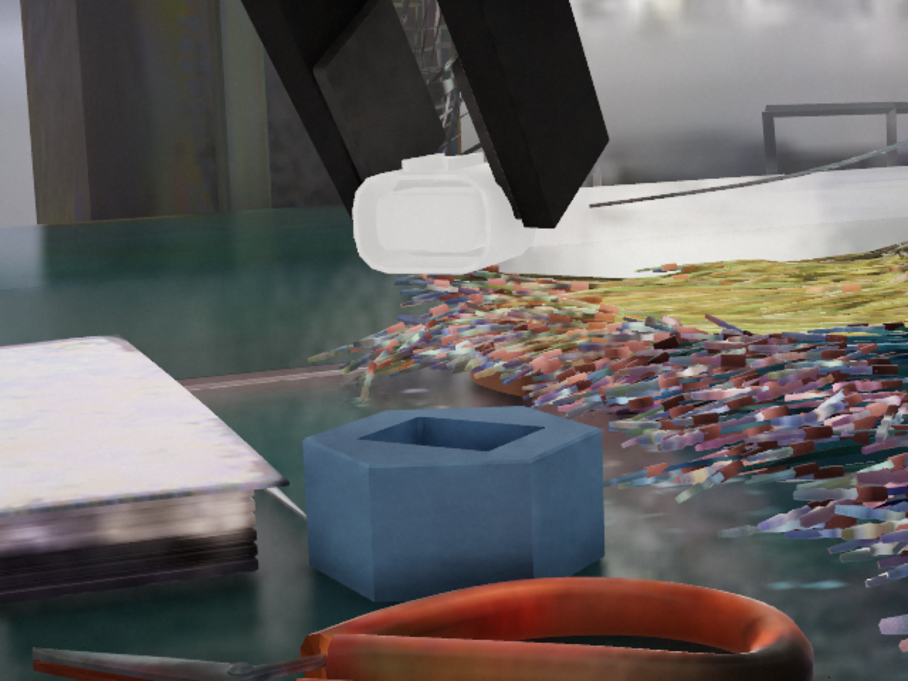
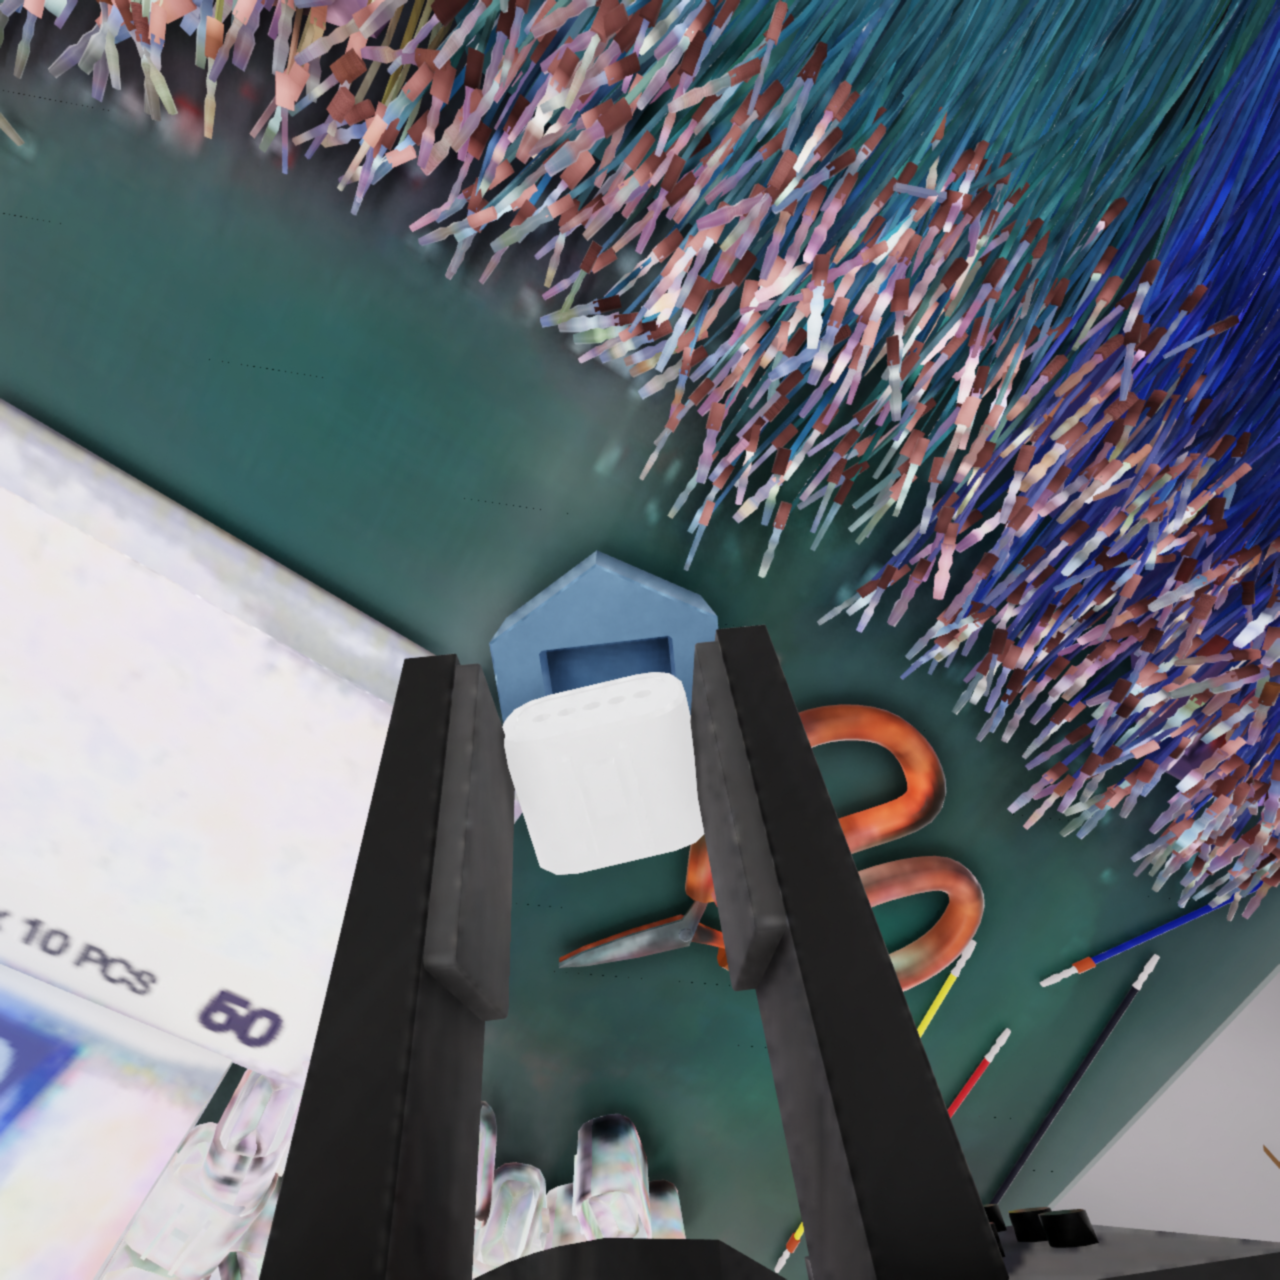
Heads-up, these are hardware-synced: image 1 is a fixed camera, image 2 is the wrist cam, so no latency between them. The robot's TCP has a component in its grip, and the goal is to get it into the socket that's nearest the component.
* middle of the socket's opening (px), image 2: [611, 692]
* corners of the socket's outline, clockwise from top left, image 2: [538, 651], [671, 635], [681, 732], [553, 747]
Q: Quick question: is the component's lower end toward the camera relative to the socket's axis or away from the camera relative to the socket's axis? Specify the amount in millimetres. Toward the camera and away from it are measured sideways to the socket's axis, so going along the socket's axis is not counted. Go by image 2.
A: toward, 2.3 mm
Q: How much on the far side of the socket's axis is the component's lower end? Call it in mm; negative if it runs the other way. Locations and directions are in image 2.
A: -2.3
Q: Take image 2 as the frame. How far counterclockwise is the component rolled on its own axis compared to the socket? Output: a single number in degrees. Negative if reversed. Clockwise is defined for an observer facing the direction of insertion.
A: 7
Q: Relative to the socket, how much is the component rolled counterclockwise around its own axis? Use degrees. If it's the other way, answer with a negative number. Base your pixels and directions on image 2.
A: 7
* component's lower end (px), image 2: [607, 742]
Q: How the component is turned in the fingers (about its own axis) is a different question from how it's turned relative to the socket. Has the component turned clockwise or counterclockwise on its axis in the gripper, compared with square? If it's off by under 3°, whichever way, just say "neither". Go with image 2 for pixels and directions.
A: counterclockwise
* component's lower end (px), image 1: [448, 266]
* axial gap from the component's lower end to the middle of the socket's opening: 33.0 mm
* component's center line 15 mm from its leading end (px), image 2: [608, 784]
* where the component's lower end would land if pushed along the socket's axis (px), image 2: [607, 683]
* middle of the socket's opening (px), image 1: [451, 433]
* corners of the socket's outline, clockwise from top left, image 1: [355, 439], [419, 416], [546, 427], [487, 451]
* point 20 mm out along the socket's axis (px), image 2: [612, 726]
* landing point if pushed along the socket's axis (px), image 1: [454, 430]
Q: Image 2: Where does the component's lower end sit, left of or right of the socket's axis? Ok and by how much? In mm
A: left, 1.0 mm
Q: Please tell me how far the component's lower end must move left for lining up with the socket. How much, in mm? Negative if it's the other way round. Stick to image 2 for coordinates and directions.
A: -1.0
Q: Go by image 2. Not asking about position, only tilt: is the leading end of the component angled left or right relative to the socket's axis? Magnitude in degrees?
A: 0°
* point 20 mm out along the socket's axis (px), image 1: [447, 333]
